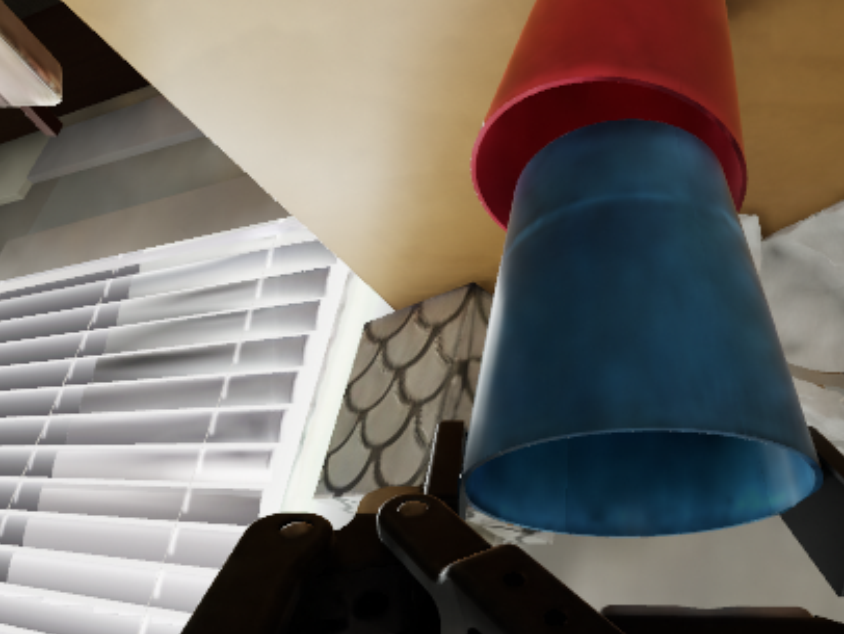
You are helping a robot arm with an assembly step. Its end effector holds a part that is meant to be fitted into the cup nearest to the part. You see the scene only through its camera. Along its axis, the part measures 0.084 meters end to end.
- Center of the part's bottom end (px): (617, 199)
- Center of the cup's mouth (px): (604, 189)
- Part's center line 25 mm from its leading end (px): (621, 275)
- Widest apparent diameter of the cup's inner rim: 266 px
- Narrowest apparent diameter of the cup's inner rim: 184 px
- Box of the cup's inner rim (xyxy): [476, 81, 741, 266]
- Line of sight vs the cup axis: 49.1°
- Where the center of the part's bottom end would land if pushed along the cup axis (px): (619, 182)

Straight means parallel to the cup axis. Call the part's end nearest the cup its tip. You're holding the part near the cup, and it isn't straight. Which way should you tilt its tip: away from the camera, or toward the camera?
toward

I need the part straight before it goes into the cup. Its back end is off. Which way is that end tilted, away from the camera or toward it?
Toward the camera.

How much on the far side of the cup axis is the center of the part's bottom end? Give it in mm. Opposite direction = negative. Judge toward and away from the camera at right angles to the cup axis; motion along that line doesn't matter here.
-4

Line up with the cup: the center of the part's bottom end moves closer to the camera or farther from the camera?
Farther

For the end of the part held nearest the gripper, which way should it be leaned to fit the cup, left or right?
left

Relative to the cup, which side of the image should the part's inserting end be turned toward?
Right
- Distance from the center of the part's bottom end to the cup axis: 5 mm
